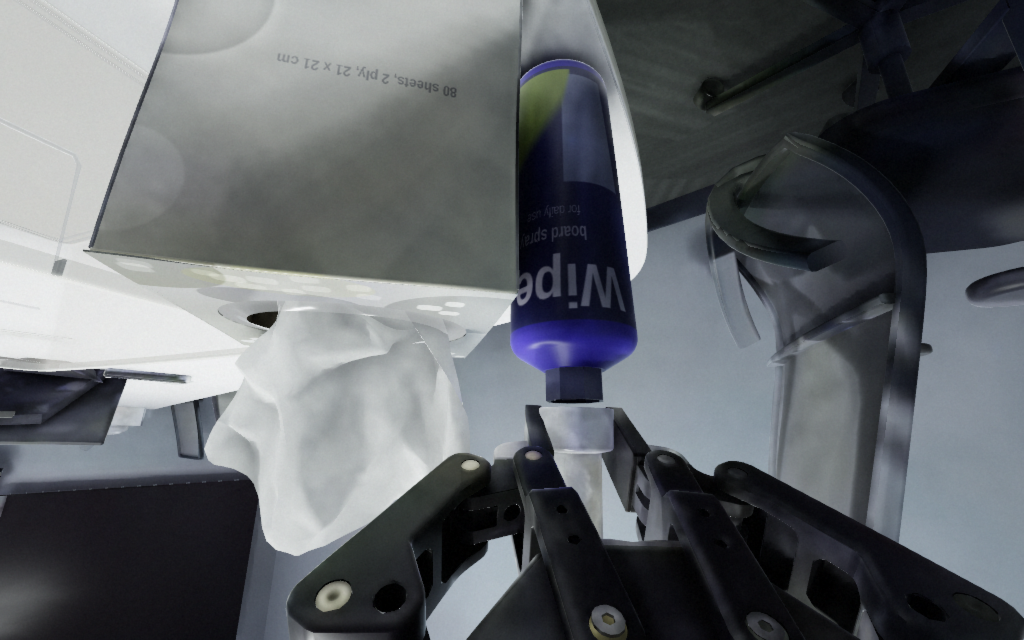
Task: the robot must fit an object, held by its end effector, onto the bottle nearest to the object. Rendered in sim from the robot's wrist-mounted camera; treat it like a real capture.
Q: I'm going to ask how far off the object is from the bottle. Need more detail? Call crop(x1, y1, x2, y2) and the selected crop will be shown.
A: crop(520, 370, 660, 510)
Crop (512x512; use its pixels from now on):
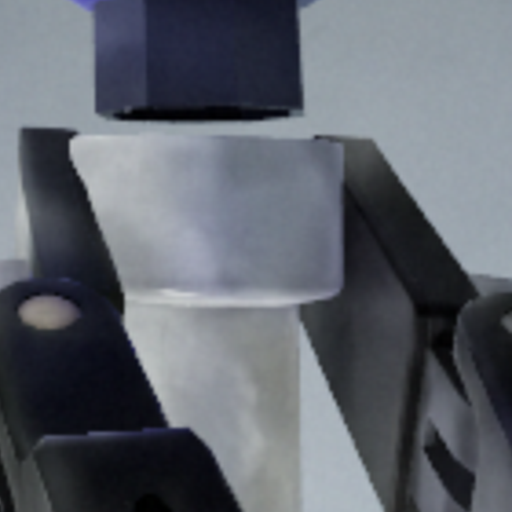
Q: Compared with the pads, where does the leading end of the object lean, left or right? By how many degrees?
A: 0.4° left
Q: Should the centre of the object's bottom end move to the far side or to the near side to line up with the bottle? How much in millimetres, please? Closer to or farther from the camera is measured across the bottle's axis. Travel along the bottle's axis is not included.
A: Unclear from this view: probably between 6 mm to the near side and 13 mm to the far side. A closer look or another angle would help.
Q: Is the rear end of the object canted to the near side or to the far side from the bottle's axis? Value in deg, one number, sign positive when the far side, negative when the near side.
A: 1.8
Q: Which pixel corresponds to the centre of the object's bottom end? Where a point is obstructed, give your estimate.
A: (204, 140)
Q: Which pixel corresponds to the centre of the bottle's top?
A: (201, 114)
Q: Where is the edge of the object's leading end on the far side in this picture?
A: (204, 145)
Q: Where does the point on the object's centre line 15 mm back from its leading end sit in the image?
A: (206, 288)
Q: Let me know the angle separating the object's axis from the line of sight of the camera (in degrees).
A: 87.8
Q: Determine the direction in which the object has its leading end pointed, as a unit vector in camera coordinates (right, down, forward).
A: [0.02, -0.97, 0.24]
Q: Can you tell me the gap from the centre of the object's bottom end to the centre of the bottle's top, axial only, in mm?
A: 3
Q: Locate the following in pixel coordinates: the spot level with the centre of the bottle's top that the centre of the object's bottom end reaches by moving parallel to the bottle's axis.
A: (203, 114)
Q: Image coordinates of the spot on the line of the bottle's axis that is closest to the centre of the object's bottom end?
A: (202, 141)
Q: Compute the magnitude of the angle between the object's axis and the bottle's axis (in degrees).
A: 2.3
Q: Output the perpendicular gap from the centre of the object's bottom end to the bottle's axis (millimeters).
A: 0
